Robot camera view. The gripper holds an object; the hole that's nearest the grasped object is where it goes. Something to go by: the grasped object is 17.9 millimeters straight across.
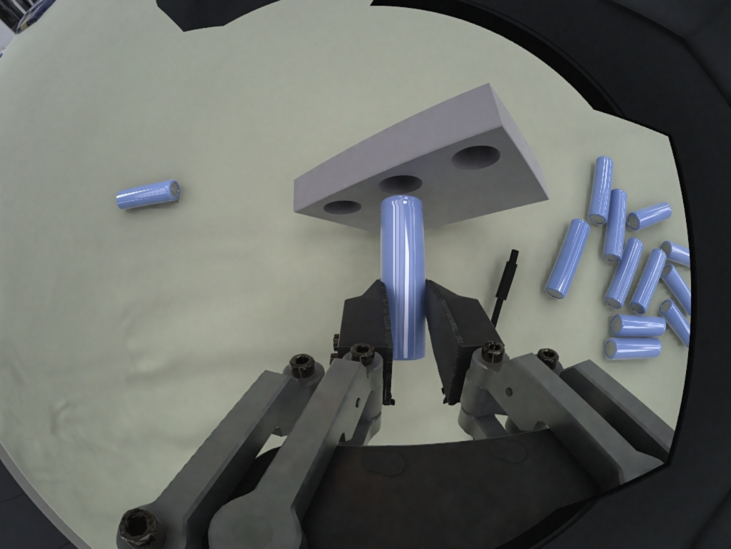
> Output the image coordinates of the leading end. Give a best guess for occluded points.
[401, 202]
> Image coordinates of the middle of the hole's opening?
[400, 185]
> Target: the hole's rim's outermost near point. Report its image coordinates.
[399, 175]
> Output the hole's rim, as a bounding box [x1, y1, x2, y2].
[378, 175, 422, 193]
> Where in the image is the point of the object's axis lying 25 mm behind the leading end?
[402, 259]
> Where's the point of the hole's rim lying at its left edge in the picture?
[378, 187]
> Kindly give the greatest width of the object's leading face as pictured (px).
42
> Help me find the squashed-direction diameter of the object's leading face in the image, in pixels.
16
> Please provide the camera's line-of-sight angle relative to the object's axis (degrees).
68
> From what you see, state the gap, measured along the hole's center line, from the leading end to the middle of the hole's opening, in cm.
0.79
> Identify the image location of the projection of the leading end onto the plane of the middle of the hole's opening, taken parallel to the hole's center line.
[399, 185]
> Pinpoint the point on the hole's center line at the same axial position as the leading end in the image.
[402, 201]
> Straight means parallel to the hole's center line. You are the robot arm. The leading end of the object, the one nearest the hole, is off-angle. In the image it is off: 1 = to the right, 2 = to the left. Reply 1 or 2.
1
